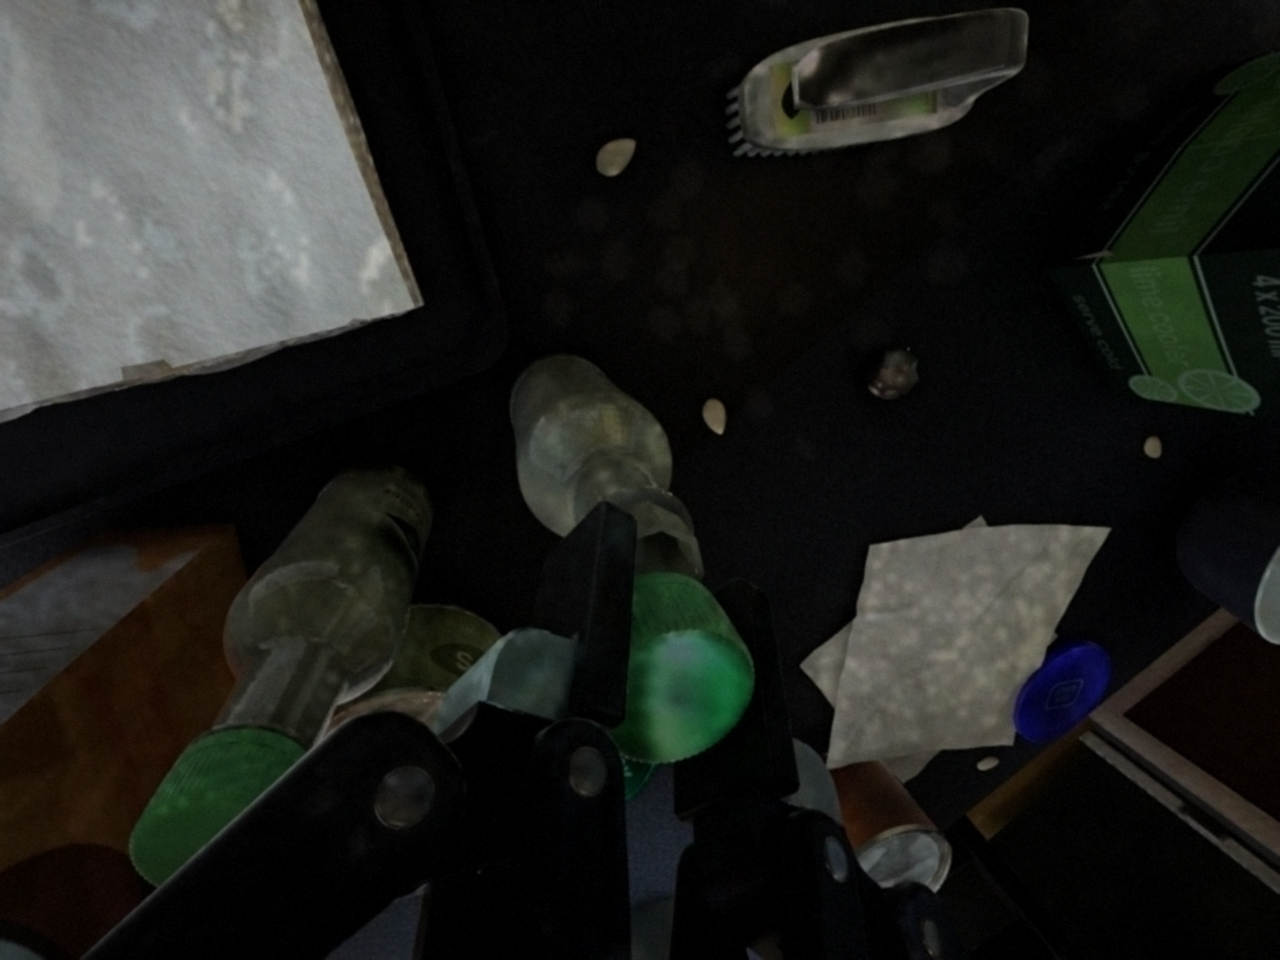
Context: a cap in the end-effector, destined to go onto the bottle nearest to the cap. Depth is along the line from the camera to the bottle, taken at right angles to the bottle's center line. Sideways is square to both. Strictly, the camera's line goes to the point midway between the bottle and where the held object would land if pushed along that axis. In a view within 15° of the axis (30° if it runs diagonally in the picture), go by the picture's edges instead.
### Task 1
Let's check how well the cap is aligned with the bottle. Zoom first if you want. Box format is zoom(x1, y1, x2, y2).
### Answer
zoom(440, 410, 760, 730)
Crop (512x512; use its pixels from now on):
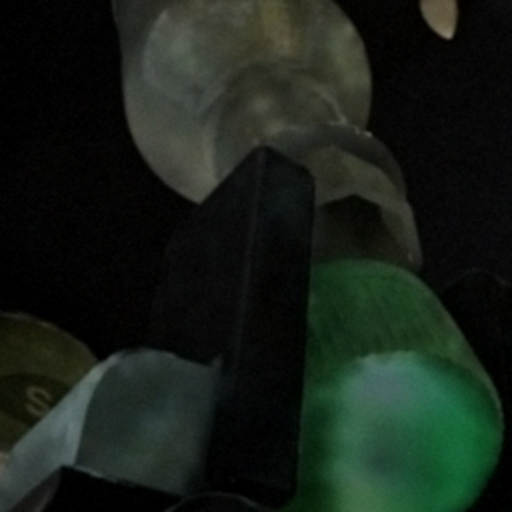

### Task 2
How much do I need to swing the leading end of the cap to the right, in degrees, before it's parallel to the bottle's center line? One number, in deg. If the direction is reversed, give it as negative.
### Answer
-1

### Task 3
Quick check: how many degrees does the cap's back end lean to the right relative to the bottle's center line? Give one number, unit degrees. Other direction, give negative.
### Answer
-1

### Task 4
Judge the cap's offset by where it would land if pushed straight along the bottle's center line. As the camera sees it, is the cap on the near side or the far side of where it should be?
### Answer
the far side

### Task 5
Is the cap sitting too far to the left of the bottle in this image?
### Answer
Yes

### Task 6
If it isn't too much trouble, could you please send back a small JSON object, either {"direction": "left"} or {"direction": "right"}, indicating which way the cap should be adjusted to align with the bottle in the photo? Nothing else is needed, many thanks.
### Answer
{"direction": "right"}

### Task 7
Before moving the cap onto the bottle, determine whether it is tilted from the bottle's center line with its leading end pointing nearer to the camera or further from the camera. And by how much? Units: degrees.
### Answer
Nearer, 1°

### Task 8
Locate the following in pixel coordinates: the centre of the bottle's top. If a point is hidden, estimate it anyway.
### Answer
(342, 261)

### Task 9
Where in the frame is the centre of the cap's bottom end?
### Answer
(337, 363)

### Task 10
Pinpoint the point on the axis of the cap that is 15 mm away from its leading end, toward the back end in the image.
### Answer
(378, 460)

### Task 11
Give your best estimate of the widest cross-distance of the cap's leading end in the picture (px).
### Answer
240 px

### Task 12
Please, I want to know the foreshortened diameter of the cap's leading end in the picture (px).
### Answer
190 px

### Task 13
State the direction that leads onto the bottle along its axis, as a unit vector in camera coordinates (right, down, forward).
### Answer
[-0.24, -0.33, 0.91]

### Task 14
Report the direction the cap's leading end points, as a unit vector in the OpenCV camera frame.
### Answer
[-0.24, -0.35, 0.91]

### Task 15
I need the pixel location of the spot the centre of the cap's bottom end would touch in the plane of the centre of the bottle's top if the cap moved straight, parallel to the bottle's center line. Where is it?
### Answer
(308, 298)

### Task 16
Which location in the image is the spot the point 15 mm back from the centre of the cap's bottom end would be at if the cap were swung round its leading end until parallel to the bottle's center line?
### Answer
(378, 457)

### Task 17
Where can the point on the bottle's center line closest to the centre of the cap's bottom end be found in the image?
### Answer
(375, 322)
